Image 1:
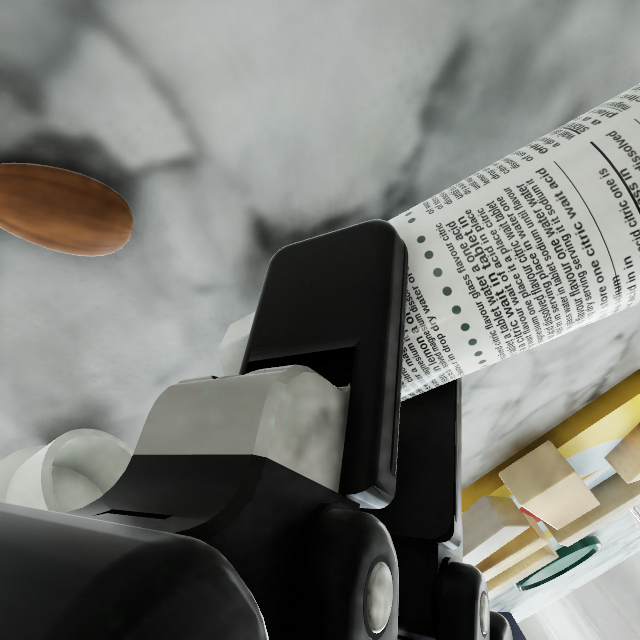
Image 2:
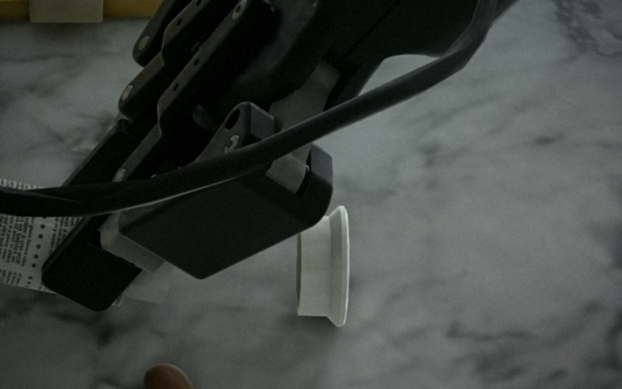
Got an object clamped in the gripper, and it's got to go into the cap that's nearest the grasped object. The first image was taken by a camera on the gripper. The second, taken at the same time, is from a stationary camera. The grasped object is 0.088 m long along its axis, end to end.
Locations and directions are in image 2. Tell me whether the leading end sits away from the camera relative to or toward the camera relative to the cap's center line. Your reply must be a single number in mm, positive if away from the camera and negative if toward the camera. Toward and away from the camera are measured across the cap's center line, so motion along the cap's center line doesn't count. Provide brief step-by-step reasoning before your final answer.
Image 2: leading end at (169, 263), cap at (298, 265)
Image 1: leading end at (257, 380), cap at (108, 490)
Let g be the gap along the axis, d the offset away from image 2's camera, and s the offset downward in image 2
s ≈ -0.1 mm
In image 2 it looks 37.4 mm out along the axis: 1.0 g + 0.05 d = 37.4
In image 1 it looks 30.2 mm out along the axis: 0.78 g + 0.62 d + 0.04 s = 30.2
Solving: g = 37.3 mm, d = 1.8 mm
Answer: 1.8
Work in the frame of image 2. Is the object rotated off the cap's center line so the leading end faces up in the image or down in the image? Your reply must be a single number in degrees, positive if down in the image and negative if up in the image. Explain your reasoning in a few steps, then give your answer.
Leading end at (169, 263)
30 mm back along its center line: (67, 242)
If it were straight, that would be at (65, 262)
The difference has a component of 19.5 px up in the image
At about 3.49 px/mm, that's 19.5 / 3.49 = 5.6 mm
Its rear end leans asin(5.6 / 30) = 11° that way, so its leading end points down in the image
Answer: 11
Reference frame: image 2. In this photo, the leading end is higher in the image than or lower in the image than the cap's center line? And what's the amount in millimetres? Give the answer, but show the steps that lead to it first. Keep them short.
Leading end at (169, 263), cap at (298, 265)
Gap along the axis ≈ 37.3 mm
Pushed straight in, it lands at (298, 265)
Its miss has a component of 0.2 px up in the image
Scale that way ≈ 3.46 px/mm
Offset = 0.2 / 3.46 = 0.1 mm
Answer: Higher, 0.1 mm
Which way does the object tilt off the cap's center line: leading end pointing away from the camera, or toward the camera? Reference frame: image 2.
Away
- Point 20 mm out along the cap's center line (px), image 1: (185, 433)
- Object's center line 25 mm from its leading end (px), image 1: (373, 325)
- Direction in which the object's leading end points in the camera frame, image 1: [-0.86, 0.43, 0.28]
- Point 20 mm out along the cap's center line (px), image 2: (229, 264)
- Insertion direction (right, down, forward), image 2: [1.00, 0.02, 0.06]
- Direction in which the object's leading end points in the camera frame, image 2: [0.96, 0.21, 0.21]
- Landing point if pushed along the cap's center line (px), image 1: (113, 487)
